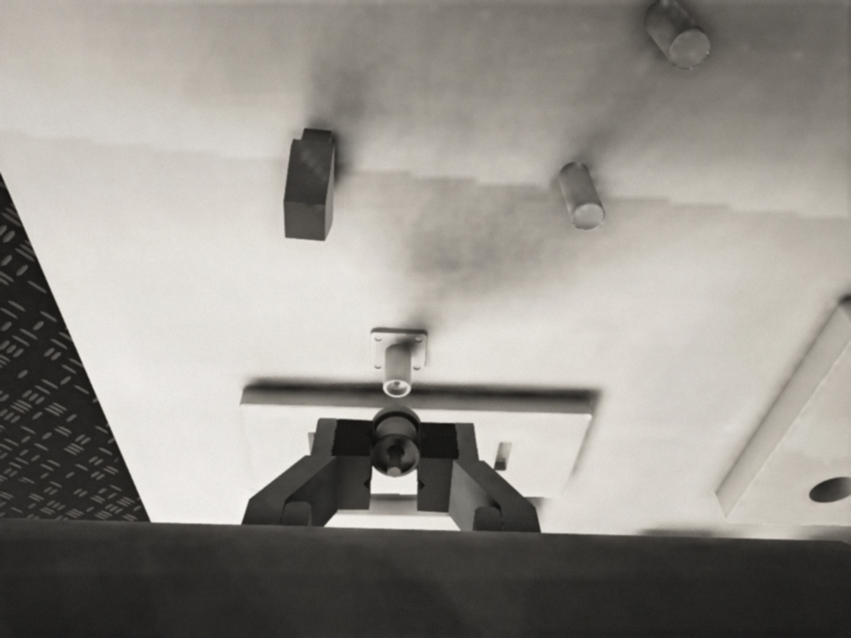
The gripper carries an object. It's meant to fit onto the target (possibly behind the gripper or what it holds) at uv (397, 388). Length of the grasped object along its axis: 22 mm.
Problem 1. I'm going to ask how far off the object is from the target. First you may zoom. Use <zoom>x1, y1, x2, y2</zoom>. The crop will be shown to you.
<zoom>300, 340, 500, 540</zoom>
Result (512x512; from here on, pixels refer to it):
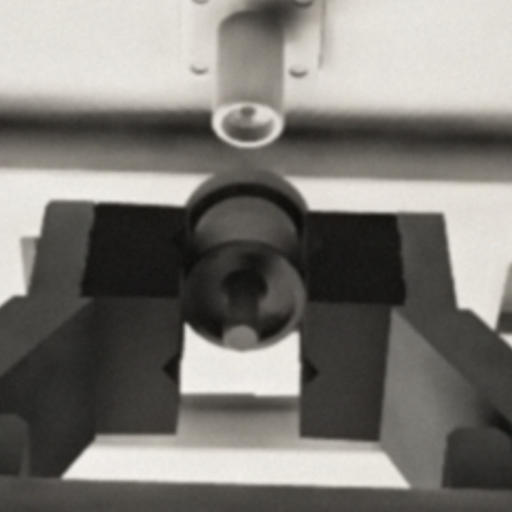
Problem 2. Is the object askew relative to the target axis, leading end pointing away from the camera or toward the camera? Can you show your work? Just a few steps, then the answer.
If it were straight, the object would be seen about 52° from end-on
It's seen about 30° from end-on
Its rear end leans 52 - 30 = 22° toward the camera, so its leading end points away from the camera
So: Away
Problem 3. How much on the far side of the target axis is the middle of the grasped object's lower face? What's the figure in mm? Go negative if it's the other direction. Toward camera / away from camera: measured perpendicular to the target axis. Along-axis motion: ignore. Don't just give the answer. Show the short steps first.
Leading end at (246, 224), target at (247, 125)
Gap along the axis ≈ 13.2 mm
Pushed straight on, it lands at (248, 133)
Its miss has a component of 8.6 px away from the camera
Scale that way ≈ 5.69 px/mm
Offset = 8.6 / 5.69 = 1.5 mm
So: 1.5
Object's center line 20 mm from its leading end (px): (242, 326)
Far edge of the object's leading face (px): (244, 280)
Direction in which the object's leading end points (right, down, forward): [-0.02, -0.35, 0.94]
